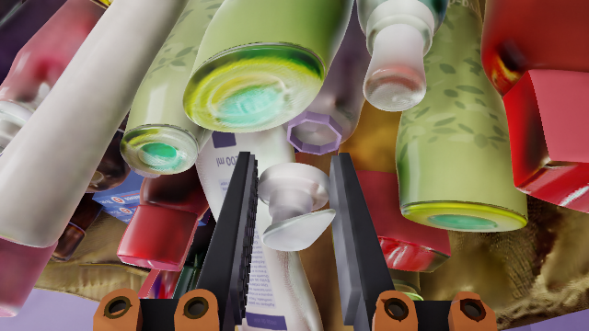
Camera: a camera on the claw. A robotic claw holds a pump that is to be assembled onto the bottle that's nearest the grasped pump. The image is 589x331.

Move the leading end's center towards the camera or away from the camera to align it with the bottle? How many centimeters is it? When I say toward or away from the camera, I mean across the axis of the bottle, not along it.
Towards, 0.34 cm
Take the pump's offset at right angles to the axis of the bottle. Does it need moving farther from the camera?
No.
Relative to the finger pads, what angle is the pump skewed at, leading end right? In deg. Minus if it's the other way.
4.2
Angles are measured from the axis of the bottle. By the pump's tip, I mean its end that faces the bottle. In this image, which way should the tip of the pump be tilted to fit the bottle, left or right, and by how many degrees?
Right, 4.6 degrees
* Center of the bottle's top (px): (313, 138)
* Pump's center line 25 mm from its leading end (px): (290, 235)
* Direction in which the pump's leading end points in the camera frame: [0.07, -0.81, 0.57]
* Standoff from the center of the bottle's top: 2.27 cm
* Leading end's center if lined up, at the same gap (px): (306, 179)
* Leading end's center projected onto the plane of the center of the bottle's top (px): (302, 140)
